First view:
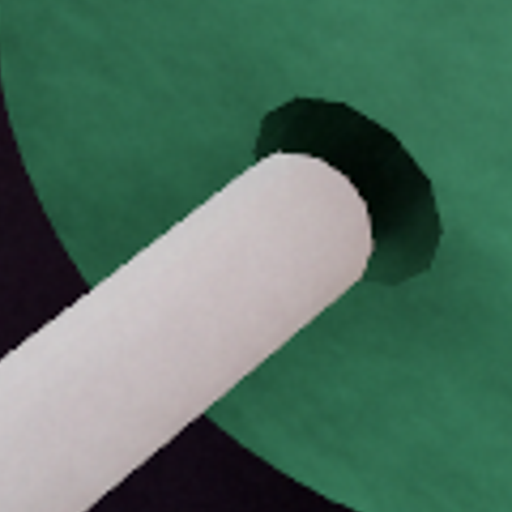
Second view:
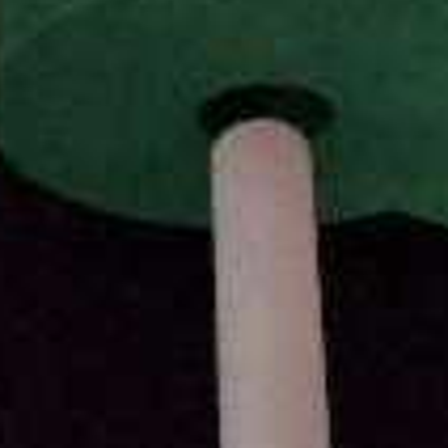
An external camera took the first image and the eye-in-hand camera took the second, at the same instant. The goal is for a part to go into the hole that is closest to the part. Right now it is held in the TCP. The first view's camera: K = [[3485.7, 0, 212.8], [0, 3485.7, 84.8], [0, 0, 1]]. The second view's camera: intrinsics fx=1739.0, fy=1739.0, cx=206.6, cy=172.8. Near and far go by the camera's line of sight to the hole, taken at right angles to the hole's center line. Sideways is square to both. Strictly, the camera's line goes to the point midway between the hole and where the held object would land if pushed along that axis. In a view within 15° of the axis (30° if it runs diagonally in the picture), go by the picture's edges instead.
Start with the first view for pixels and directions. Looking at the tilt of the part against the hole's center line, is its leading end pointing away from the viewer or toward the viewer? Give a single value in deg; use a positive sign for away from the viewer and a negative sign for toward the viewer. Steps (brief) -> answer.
Leading end at [316, 213]
20 mm back along its center line: [104, 384]
If it were straight, that would be at [104, 421]
The difference has a component of 23.6 px toward the viewer
At about 11.19 px/mm, that's 23.6 / 11.19 = 2.1 mm
Its rear end leans asin(2.1 / 20) = 6° that way, so its leading end points away from the viewer
So: 6
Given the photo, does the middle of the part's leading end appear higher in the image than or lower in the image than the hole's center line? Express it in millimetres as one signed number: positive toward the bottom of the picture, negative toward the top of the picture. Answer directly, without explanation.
-0.3
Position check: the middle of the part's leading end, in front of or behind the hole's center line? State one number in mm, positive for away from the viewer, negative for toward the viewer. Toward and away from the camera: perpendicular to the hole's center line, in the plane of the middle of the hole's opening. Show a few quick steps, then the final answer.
The first view: leading end at [316, 213], hole at [346, 192]
The second view: leading end at [260, 141], hole at [264, 117]
Let g be the gap along the axis, d the offset away from the first view's camera, and s the offset downward in the first view
s ≈ -0.3 mm
In the first view it looks 2.0 mm out along the axis: 0.76 g + 0.65 d = 2.0
In the second view it looks -0.5 mm across the axis (right is positive): -0.56 d + 0.83 s = -0.5
Solving: g = 2.2 mm, d = 0.4 mm
So: 0.4
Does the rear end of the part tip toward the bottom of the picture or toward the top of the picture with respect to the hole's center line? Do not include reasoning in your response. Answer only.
up
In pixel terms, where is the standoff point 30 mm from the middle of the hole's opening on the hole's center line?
[22, 511]
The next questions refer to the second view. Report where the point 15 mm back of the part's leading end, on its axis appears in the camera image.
[267, 291]
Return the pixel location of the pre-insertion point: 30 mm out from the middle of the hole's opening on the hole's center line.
[279, 446]
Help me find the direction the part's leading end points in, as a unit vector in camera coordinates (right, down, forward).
[-0.02, -0.84, 0.54]
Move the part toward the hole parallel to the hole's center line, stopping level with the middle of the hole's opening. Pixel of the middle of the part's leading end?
[259, 118]
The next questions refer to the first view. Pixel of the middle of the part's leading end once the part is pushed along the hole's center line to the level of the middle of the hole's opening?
[339, 191]
